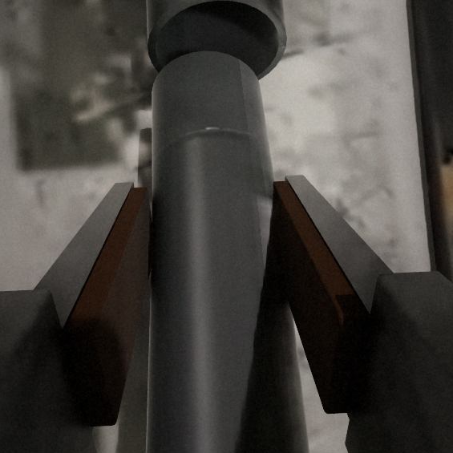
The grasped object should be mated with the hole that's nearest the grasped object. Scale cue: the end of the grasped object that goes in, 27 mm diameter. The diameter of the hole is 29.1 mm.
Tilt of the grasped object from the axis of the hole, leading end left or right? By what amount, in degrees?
1° right
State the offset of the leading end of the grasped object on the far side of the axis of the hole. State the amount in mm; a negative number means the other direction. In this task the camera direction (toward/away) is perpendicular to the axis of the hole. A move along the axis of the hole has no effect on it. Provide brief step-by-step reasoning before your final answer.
Leading end at x=206, y=98, hole at x=217, y=49
Gap along the axis ≈ 9.4 mm
Pushed straight in, it lands at x=204, y=64
Its miss has a component of 14.2 px to the far side
Scale that way ≈ 2.76 px/mm
Offset = 14.2 / 2.76 = 5.1 mm
Answer: 5.1
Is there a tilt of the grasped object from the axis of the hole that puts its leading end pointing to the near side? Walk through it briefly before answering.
If it were straight, the grasped object would be seen about 58° from end-on
It's seen about 44° from end-on
Its tail end leans 58 - 44 = 14° to the near side, so its leading end points to the far side
Answer: no
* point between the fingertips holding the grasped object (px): x=211, y=216
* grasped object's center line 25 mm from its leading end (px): x=210, y=183
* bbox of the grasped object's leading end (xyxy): [152, 50, 260, 136]
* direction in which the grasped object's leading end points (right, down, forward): [-0.04, -0.91, 0.40]
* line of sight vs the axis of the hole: 52°
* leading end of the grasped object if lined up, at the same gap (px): x=219, y=85
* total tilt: 14°
